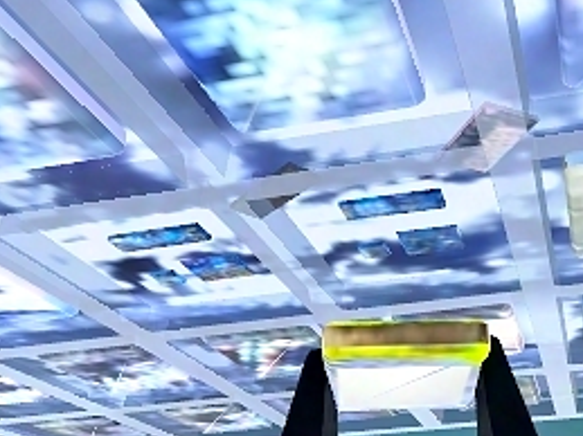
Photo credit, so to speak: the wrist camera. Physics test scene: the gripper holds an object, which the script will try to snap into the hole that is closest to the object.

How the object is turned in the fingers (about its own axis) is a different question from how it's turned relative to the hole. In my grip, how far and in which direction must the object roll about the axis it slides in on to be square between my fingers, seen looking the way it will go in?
3° counterclockwise

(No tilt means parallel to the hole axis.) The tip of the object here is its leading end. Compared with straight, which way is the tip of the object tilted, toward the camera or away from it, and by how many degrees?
Away from the camera, 2°

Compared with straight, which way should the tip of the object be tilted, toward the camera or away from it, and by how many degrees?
Toward the camera, 2°

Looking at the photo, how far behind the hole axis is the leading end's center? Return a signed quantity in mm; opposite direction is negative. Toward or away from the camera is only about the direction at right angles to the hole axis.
8.4

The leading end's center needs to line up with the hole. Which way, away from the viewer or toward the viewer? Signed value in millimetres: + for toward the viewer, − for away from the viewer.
8.4

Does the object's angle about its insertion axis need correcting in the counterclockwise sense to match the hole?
Yes.

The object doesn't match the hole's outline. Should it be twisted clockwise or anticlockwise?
anticlockwise

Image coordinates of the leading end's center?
(403, 354)

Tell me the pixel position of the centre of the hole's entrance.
(401, 251)

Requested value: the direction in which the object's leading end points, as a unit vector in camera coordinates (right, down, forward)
[-0.05, -0.93, 0.37]

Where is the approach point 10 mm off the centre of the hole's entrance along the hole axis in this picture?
(403, 305)

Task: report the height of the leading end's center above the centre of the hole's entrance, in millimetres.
15.8 mm

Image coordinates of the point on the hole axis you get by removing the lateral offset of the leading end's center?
(404, 338)

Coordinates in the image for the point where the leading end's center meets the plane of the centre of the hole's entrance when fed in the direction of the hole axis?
(401, 271)
